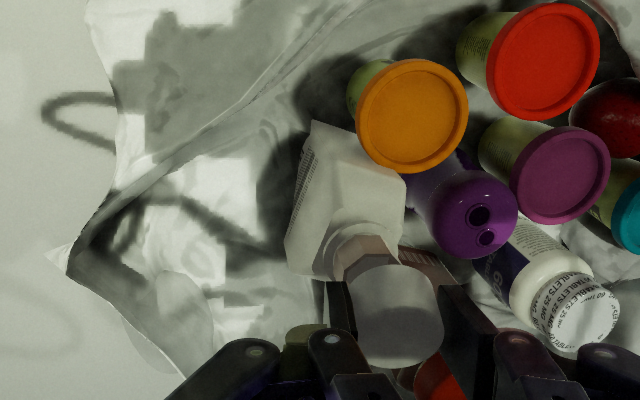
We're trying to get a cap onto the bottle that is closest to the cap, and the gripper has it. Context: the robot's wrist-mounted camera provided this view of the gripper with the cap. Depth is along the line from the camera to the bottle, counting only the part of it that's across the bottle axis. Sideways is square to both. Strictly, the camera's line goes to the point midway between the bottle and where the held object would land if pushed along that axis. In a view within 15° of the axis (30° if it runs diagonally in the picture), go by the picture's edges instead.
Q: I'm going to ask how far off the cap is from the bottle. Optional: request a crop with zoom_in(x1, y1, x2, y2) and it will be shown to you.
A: zoom_in(310, 220, 460, 370)
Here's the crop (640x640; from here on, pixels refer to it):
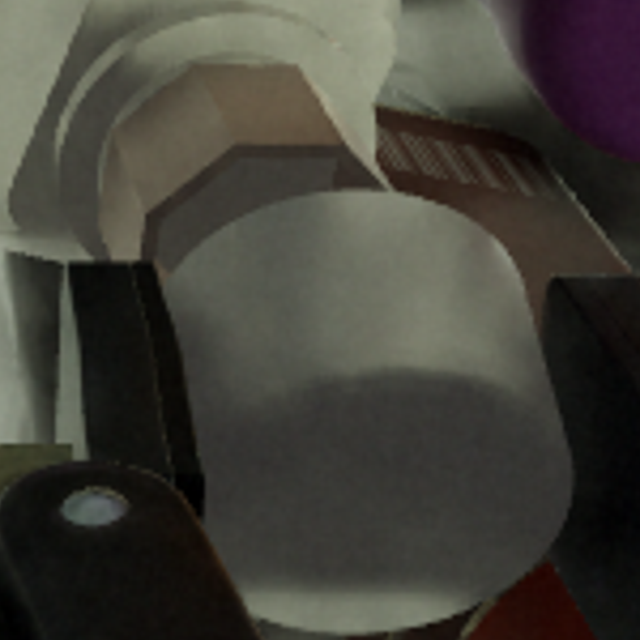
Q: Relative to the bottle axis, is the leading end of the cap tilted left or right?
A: Right
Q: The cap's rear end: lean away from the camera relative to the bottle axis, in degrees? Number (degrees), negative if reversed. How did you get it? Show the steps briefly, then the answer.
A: If it were straight, the cap would be seen about 40° from end-on
It's seen about 46° from end-on
Its rear end leans 46 - 40 = 6° farther from the camera, so its leading end points closer to the camera
Answer: 6
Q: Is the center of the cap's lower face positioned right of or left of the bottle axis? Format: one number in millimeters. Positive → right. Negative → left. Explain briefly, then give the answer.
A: Leading end at [338, 332], bottle at [270, 265]
Gap along the axis ≈ 10.9 mm
Pushed straight on, it lands at [299, 257]
Its miss has a component of 28.9 px right
Scale that way ≈ 11.81 px/mm
Offset = 28.9 / 11.81 = 2.4 mm
Answer: 2.4
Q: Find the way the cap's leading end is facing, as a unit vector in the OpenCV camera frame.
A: [-0.02, -0.56, 0.83]
